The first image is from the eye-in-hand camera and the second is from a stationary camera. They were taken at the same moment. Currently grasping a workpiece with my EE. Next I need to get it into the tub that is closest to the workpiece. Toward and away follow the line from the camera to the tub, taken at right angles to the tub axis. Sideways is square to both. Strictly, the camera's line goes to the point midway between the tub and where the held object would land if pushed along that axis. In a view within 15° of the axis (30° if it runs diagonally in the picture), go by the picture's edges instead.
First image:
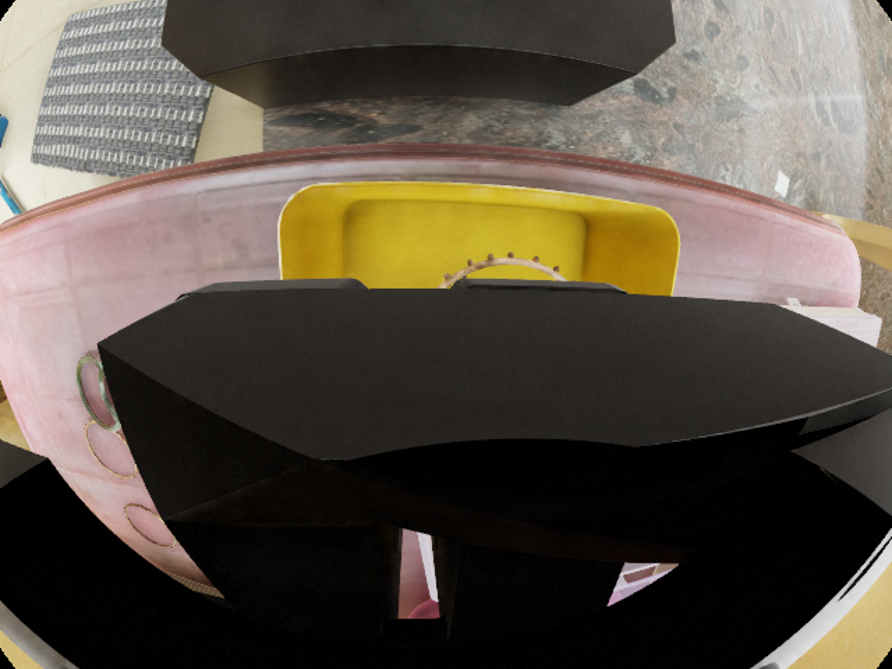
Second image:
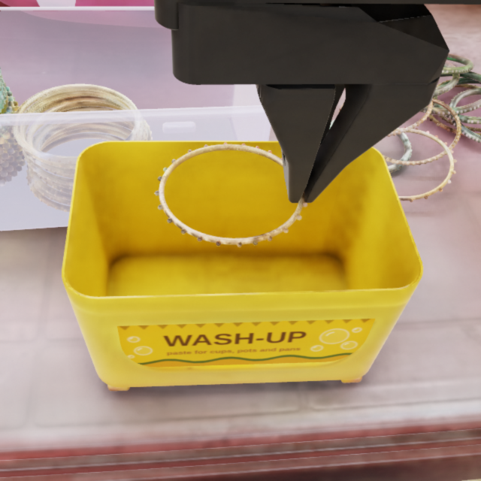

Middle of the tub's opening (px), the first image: (493, 326)
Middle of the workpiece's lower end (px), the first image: (503, 348)
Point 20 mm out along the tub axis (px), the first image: (508, 353)
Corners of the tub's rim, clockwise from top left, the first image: (281, 188), (682, 216), (635, 426), (304, 432)
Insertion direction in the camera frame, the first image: [-0.07, -0.36, 0.93]
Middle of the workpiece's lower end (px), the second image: (231, 193)
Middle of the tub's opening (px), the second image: (239, 210)
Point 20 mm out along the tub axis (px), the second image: (242, 170)
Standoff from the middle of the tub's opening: 0.0036 m
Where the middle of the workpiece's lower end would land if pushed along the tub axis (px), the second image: (231, 200)
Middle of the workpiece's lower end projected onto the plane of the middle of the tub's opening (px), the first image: (500, 343)

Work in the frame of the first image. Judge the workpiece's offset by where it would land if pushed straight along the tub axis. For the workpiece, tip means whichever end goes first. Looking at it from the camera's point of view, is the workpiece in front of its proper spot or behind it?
behind

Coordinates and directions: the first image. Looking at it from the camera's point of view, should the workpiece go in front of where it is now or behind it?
front

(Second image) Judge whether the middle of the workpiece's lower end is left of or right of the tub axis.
Left

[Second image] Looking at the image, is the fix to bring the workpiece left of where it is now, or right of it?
The fix is to bring it right.

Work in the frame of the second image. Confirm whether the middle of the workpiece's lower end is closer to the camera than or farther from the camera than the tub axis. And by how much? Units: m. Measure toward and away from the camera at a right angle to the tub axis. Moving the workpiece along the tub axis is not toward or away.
Farther, 0.0051 m

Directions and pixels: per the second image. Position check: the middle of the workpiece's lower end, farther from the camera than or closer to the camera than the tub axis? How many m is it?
Farther, 0.0051 m
